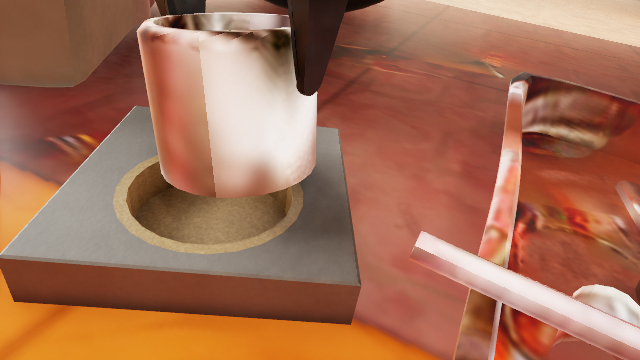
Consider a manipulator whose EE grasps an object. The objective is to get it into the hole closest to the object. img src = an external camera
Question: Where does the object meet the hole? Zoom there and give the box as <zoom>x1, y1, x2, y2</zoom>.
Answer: <zoom>100, 0, 430, 330</zoom>
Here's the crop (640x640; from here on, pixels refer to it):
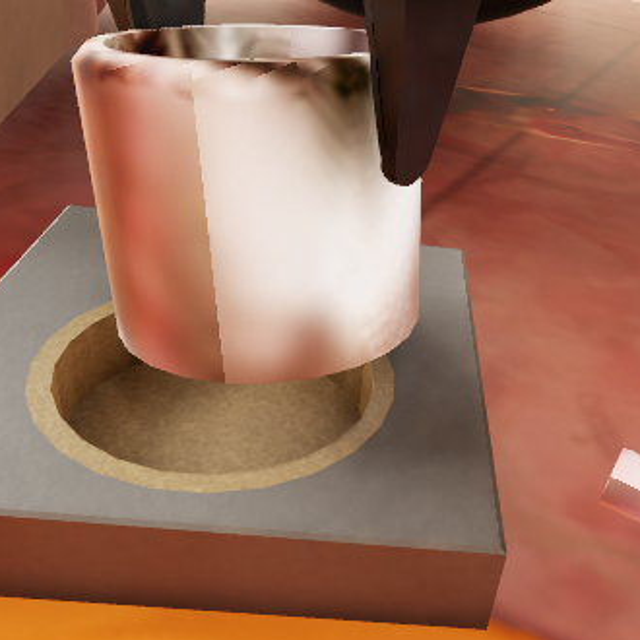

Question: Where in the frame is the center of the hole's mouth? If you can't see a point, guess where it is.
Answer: (220,368)

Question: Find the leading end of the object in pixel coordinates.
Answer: (273,310)

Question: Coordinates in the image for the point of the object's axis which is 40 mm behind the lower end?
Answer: (255,80)

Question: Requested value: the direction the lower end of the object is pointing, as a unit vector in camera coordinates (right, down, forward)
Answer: [-0.02, 0.89, 0.46]

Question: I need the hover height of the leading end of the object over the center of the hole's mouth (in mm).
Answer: 7.5 mm

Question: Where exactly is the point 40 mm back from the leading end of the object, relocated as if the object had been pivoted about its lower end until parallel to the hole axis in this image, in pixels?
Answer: (281,87)

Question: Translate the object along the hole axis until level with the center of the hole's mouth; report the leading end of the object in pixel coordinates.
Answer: (272,345)

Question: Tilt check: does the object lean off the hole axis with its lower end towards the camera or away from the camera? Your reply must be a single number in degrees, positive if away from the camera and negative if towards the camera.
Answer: -6

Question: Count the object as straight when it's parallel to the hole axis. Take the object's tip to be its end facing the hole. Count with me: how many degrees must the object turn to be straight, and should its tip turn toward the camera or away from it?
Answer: 6 degrees, away from the camera.

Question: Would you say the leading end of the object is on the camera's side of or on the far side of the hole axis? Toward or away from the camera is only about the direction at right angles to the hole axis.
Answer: Far side

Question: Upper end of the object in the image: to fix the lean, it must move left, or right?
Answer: right

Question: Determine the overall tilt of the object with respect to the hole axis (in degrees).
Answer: 9°
